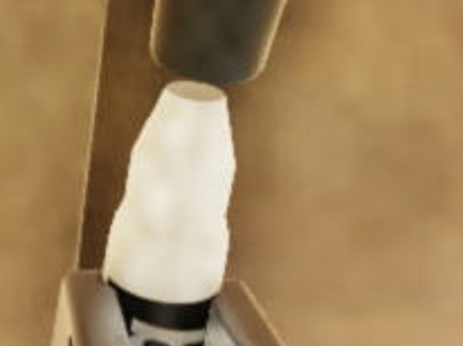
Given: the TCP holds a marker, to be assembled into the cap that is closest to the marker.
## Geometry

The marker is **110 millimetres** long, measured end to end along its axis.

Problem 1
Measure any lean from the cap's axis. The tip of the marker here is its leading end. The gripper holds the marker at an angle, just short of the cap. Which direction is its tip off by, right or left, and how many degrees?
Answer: Left, 2 degrees
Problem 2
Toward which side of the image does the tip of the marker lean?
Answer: Left
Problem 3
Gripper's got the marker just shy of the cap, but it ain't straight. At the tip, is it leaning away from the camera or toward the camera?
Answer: Away
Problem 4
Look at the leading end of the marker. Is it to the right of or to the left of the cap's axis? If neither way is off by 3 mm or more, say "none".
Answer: none
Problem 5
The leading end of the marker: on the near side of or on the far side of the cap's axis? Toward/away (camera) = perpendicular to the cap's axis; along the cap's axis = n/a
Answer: Near side
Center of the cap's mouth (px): (205, 57)
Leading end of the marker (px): (195, 91)
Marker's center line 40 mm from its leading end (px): (150, 337)
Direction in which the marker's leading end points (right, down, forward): [0.08, -0.90, -0.44]
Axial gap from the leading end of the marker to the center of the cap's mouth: 4 mm
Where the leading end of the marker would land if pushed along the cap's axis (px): (201, 63)
